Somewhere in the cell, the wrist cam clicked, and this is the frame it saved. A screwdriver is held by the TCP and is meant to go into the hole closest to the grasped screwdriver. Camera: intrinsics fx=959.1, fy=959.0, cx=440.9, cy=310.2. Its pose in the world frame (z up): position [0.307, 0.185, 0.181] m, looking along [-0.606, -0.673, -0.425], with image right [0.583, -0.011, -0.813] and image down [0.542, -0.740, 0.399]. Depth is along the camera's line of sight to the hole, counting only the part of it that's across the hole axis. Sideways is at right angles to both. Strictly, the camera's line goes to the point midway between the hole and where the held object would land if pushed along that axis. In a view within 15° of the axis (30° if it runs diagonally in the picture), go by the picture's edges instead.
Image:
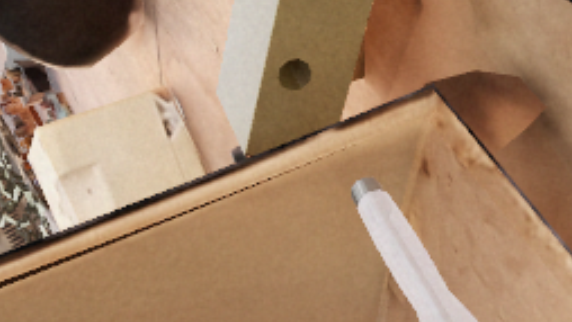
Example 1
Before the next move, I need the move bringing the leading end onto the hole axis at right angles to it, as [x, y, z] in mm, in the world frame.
[-0.2, 0.7, 0.9]
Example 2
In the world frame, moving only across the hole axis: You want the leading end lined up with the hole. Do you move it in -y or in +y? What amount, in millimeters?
+y, 1 mm
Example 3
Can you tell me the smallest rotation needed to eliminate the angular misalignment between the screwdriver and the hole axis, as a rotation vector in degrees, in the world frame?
[-1, -2, 4]
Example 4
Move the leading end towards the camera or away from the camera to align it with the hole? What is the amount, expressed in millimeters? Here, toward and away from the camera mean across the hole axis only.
Towards, 1 mm
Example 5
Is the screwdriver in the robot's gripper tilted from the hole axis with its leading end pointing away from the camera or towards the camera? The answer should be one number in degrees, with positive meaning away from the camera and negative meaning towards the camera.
-4
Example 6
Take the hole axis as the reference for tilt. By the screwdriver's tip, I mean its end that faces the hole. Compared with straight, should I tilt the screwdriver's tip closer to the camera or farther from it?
Farther from the camera.
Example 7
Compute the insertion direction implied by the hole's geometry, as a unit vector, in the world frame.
[-0.97, 0.00, -0.24]
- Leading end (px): (364, 188)
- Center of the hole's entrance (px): (294, 74)
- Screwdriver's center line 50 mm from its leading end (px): (434, 304)
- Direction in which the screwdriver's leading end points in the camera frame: [-0.40, -0.66, 0.63]
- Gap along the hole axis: 71 mm
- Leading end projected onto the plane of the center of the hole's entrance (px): (297, 76)
